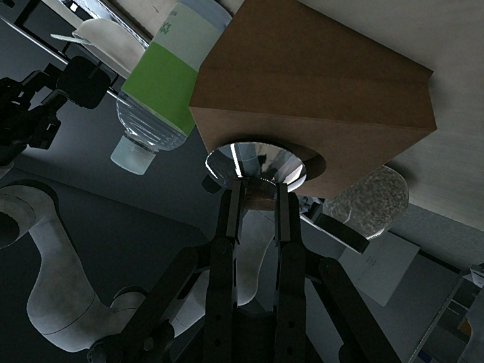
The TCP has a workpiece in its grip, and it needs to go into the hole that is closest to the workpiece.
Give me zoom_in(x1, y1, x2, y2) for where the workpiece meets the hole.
zoom_in(130, 50, 420, 340)
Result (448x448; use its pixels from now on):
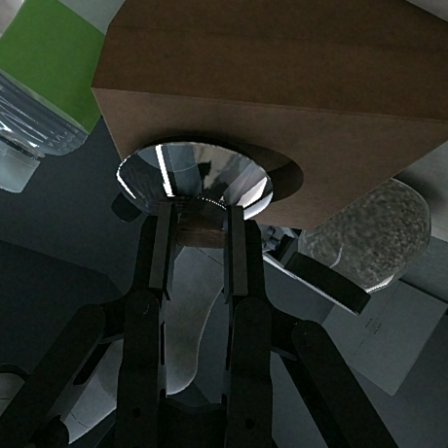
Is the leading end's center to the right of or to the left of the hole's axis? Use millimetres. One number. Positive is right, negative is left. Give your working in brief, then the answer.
Leading end at [194, 180], hole at [224, 180]
Gap along the axis ≈ 6.1 mm
Pushed straight in, it lands at [195, 170]
Its miss has a component of 30.0 px left
Scale that way ≈ 1.84 px/mm
Offset = 30.0 / 1.84 = 16.3 mm
So: -16.3
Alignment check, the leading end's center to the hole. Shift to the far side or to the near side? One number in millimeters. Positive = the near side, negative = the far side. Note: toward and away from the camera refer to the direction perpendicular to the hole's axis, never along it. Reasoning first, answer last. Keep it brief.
Leading end at [194, 180], hole at [224, 180]
Gap along the axis ≈ 6.1 mm
Pushed straight in, it lands at [195, 170]
Its miss has a component of 7.0 px to the near side
Scale that way ≈ 0.79 px/mm
Offset = 7.0 / 0.79 = 8.9 mm
So: -8.9
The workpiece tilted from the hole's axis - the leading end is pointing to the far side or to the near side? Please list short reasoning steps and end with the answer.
If it were straight, the workpiece would be seen about 66° from end-on
It's seen about 57° from end-on
Its rear end leans 66 - 57 = 9° to the near side, so its leading end points to the far side
So: far side
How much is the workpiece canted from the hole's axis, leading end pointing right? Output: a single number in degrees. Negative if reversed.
-1
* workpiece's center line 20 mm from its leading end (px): [190, 214]
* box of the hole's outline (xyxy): [152, 140, 304, 206]
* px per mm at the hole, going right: 1.8
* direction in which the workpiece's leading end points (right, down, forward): [0.13, -0.87, 0.47]
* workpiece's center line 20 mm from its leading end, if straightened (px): [189, 216]
